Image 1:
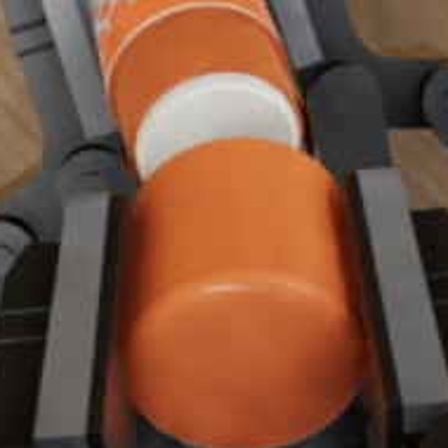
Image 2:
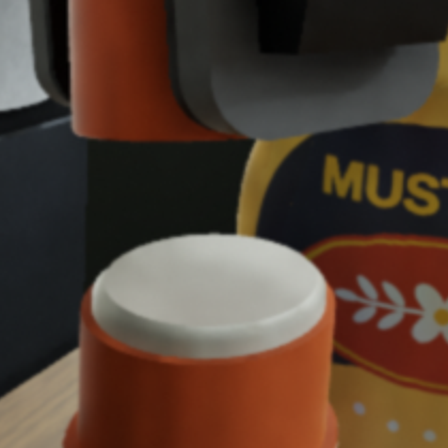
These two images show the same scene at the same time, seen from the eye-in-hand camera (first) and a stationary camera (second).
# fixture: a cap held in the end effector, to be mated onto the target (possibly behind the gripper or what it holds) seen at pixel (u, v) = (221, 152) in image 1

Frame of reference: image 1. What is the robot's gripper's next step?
Tilt the cap's back end 10° right, pivoting on its leading end. Then guide it straight on.

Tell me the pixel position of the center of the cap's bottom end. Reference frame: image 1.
(239, 223)

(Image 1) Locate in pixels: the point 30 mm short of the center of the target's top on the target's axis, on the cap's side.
(271, 304)

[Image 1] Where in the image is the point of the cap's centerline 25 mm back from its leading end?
(245, 376)

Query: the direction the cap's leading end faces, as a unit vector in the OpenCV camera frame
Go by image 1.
[-0.06, -0.48, 0.87]

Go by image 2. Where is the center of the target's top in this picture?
(214, 274)

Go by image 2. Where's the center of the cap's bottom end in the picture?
(222, 122)

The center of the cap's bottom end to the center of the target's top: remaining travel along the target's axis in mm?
15 mm

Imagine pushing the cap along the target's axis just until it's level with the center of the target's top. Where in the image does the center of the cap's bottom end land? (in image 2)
(214, 270)

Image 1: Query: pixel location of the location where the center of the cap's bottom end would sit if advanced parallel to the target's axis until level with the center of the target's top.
(216, 151)

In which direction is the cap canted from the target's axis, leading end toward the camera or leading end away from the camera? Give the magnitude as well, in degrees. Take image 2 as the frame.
Toward, 9°

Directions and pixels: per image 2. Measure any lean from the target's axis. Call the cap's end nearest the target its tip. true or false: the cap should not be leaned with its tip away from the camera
false
